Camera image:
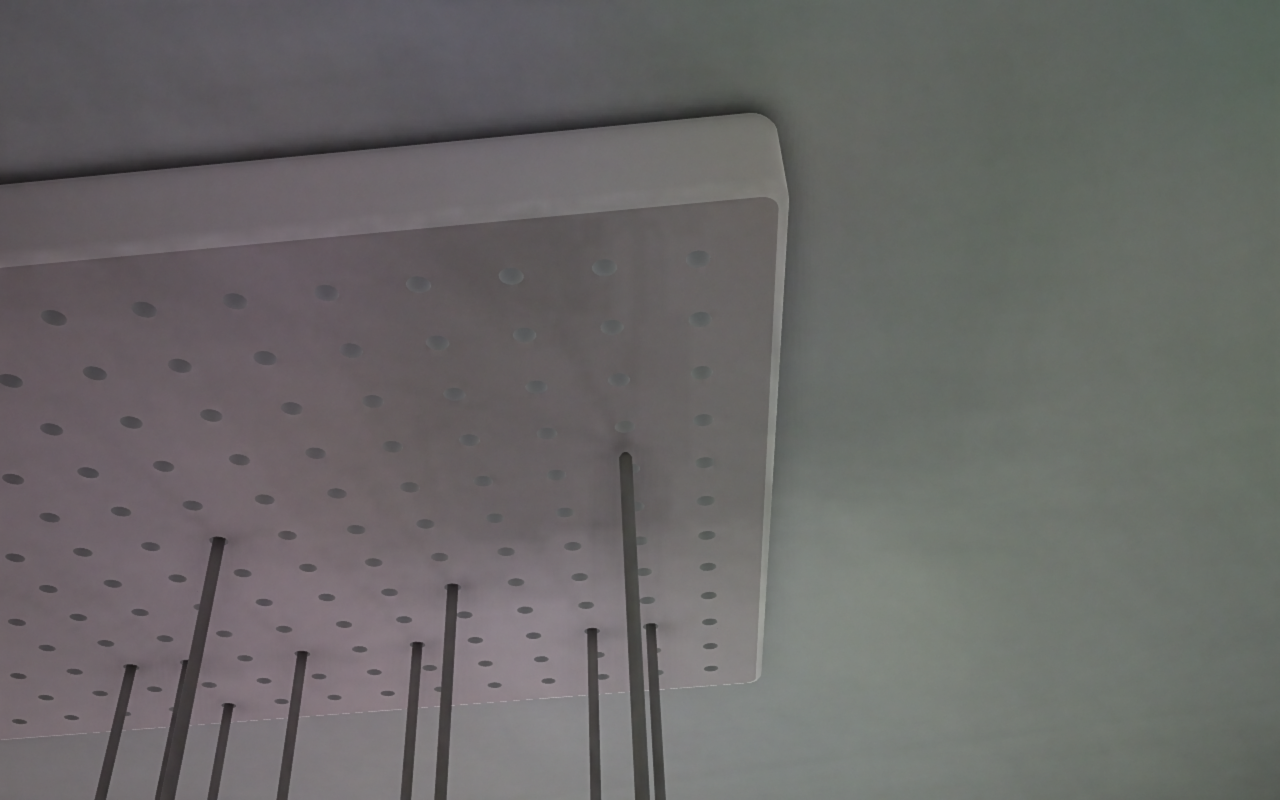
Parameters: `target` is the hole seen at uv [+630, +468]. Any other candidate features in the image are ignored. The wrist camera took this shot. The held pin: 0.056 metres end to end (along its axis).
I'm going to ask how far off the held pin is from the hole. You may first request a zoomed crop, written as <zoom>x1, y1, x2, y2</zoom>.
<zoom>460, 390, 760, 690</zoom>
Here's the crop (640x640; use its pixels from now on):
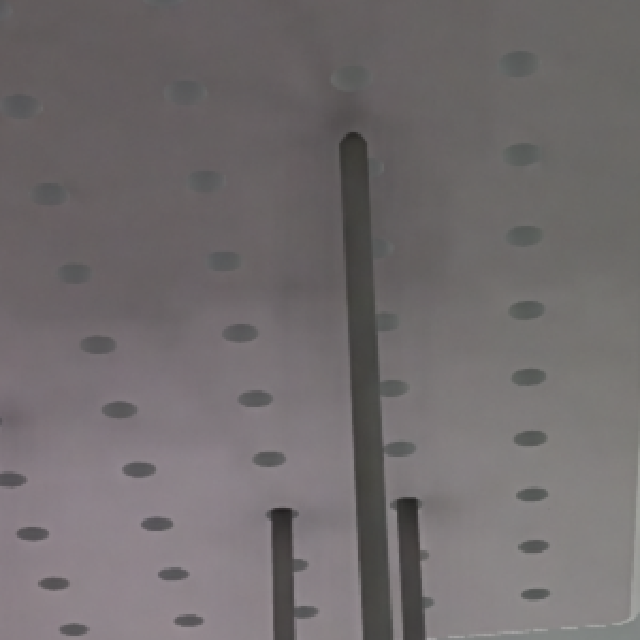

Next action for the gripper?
Swing the held pin's rear end 10° to the near side, pivoting on its leading end. Move the held pin 0.5 mm right and 5.0 mm to the far side. Then push it straight in.

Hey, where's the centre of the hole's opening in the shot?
(363, 167)

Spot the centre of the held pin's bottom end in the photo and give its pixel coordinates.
(352, 135)

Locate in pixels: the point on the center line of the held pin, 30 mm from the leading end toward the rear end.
(377, 634)

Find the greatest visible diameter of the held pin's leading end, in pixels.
28 px

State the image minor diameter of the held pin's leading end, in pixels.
11 px

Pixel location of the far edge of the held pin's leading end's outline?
(353, 140)

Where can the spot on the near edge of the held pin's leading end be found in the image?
(352, 129)

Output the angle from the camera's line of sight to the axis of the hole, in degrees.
57°

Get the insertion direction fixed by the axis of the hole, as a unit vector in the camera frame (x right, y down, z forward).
[-0.05, -0.80, 0.59]

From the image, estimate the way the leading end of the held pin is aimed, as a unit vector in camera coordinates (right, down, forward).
[-0.05, -0.89, 0.45]

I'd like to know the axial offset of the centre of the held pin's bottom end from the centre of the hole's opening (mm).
0.9 mm

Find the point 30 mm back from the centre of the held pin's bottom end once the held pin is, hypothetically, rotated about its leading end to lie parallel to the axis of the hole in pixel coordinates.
(374, 605)

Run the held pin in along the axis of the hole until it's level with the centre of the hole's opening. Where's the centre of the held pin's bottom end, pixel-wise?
(352, 123)

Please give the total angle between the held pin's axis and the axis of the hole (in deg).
10°
